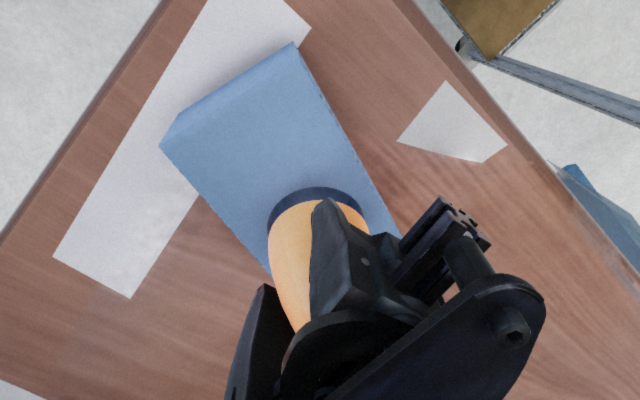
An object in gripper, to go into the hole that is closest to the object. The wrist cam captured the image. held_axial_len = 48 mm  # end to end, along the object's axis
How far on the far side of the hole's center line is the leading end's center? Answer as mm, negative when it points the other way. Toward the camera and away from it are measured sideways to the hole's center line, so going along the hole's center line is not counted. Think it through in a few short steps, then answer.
Leading end at (318, 240), hole at (316, 228)
Gap along the axis ≈ 12.7 mm
Pushed straight in, it lands at (314, 221)
Its miss has a component of 7.8 px towards the camera
Scale that way ≈ 2.11 px/mm
Offset = 7.8 / 2.11 = 3.7 mm
Final answer: -3.7

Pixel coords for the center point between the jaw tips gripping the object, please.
(316, 265)

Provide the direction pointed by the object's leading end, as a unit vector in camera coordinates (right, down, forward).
[-0.10, -0.51, 0.86]
